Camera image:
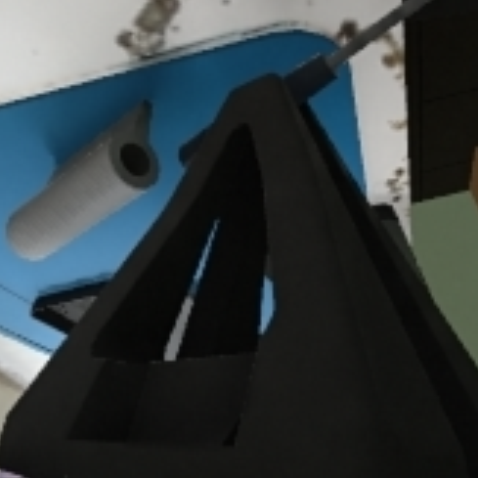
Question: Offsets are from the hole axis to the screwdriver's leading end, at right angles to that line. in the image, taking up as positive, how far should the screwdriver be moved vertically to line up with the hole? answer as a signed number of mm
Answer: +8 mm

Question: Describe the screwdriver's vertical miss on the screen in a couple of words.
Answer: Too far down

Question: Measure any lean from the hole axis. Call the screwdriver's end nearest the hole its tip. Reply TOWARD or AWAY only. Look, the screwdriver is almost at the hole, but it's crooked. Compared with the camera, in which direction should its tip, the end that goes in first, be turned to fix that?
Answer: AWAY

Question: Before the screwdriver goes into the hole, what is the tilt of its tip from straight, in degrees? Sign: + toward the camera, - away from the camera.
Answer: +5°

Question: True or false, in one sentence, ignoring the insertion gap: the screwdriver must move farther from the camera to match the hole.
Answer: False, it must not move farther from the camera.

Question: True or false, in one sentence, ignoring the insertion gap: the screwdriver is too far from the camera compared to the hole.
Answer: True, it is too far from the camera.
